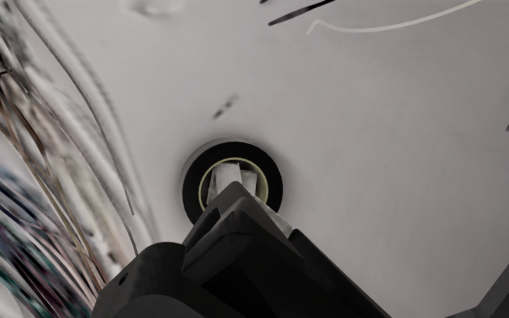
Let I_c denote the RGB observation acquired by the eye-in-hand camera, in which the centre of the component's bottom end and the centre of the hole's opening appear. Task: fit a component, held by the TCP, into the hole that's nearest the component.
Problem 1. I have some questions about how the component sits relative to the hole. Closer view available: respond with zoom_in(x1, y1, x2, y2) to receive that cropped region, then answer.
zoom_in(110, 80, 340, 310)
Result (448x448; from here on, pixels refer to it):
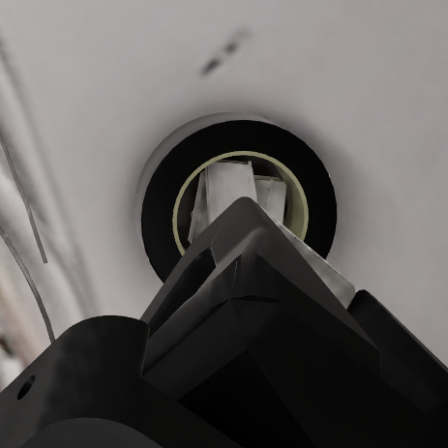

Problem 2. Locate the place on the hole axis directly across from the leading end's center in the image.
[346, 331]

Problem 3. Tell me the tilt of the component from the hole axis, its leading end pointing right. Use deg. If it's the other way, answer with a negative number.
-2

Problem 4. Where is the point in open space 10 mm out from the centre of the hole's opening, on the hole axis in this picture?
[248, 226]

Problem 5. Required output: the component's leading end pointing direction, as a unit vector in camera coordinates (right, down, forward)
[-0.26, -0.19, 0.95]

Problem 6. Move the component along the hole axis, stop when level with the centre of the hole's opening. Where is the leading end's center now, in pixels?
[188, 184]

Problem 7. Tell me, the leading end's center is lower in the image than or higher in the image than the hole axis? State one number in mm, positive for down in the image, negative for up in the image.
-10.7

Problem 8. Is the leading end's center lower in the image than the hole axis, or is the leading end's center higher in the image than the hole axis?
higher

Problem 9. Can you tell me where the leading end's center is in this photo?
[268, 282]

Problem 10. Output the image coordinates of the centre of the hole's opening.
[241, 219]

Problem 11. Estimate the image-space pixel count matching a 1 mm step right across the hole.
3.4

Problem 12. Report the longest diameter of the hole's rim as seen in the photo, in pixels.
130 px

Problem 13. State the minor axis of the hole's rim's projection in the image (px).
123 px

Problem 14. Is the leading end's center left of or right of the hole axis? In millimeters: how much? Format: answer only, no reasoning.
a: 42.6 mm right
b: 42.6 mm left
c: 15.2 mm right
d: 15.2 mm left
d

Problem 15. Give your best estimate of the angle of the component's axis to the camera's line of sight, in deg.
23°
